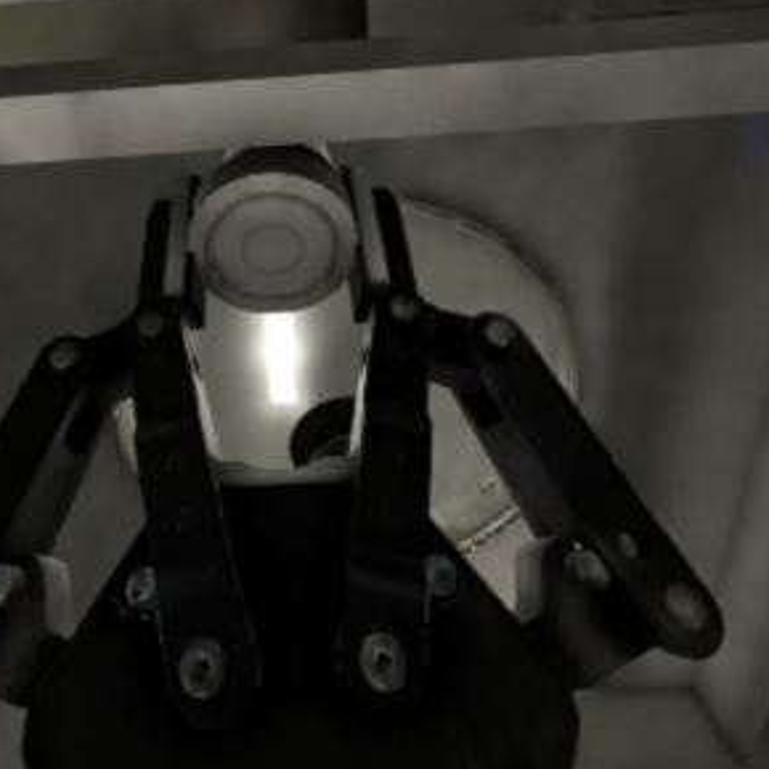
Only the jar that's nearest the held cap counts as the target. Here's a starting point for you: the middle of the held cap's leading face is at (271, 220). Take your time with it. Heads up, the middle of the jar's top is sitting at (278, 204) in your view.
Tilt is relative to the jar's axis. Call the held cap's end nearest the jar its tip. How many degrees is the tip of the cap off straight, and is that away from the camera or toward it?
12°, toward the camera
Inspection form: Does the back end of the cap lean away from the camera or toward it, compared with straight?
The back end leans 12° away from the camera.
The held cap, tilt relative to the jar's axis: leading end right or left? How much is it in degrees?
0°
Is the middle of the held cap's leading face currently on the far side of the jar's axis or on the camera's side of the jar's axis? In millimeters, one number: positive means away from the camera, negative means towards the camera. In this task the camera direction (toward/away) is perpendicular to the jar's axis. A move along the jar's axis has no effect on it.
-5.7
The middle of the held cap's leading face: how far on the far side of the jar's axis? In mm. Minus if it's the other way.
-5.7
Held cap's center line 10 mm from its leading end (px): (272, 243)
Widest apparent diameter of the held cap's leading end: 158 px
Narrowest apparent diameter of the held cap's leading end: 133 px
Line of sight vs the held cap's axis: 33°
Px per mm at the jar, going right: 3.2
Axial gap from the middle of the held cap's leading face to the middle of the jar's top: 27.8 mm
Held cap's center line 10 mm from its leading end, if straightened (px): (271, 235)
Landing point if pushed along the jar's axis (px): (271, 187)
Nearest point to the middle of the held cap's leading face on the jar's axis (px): (280, 240)
